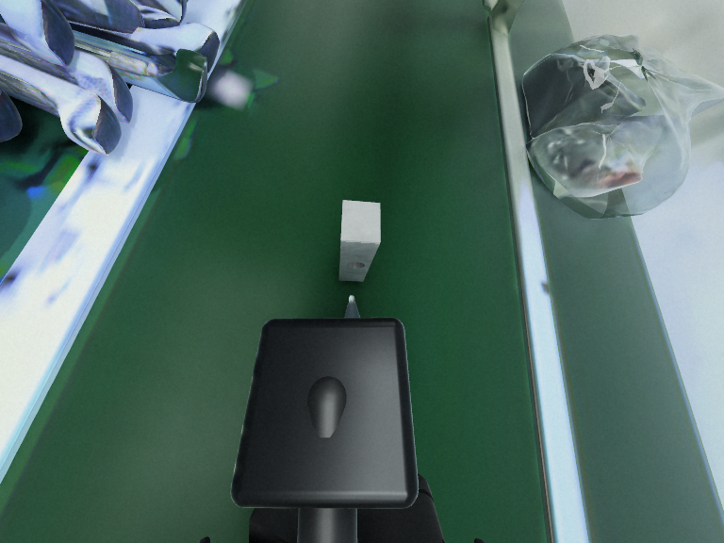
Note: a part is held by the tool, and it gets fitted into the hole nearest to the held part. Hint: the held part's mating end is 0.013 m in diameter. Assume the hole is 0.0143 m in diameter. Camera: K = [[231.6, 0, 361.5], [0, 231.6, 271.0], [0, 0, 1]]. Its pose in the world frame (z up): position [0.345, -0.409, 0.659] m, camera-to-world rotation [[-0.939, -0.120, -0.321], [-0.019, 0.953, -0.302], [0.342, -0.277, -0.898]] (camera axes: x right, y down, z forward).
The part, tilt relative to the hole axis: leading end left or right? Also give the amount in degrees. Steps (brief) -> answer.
Leading end at (351, 295)
10 mm back along its center line: (351, 309)
If it were straight, that would be at (351, 309)
The difference has a component of 0.6 px right
At about 1.36 px/mm, that's 0.6 / 1.36 = 0.4 mm
Its tail end leans asin(0.4 / 10) = 2° that way, so its leading end points left
=> 2 degrees left
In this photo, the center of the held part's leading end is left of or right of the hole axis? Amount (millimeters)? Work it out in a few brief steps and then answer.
Leading end at (351, 295), hole at (355, 265)
Gap along the axis ≈ 23.7 mm
Pushed straight in, it lands at (352, 265)
Its miss has a component of 2.9 px left
Scale that way ≈ 1.29 px/mm
Offset = 2.9 / 1.29 = 2.2 mm
=> 2.2 mm left
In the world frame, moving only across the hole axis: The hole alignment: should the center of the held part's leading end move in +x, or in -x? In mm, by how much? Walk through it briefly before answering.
Move right ≈ 2.2 mm, along [-0.95, 0.00, 0.30]
Move away from the camera ≈ -0.6 mm, along [-0.30, 0.00, -0.95]
x: 2.2 × -0.95 + -0.6 × -0.3 = -1.9 mm
=> 1.9 mm -x
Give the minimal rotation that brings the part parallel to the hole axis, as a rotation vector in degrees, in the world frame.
[7, 0, -5]
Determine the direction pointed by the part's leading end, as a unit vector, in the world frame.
[0.09, -0.99, 0.13]
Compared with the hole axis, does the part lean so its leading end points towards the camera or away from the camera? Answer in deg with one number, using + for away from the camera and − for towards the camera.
-9
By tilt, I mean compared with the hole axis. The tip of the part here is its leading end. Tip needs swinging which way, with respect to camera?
Away from the camera.
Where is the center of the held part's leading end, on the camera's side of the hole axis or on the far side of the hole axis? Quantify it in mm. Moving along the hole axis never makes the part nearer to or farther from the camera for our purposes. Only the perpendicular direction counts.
Hard to tell from this view: somewhere between 7.0 mm to the camera's side and 3.0 mm to the far side. A closer look or another angle would help.
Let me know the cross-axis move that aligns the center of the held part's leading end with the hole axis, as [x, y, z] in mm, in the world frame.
[-1.9, 0.0, 1.2]
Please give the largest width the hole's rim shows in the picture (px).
19
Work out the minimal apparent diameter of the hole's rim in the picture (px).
6
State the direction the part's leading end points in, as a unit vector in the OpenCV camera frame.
[-0.02, -0.99, 0.15]
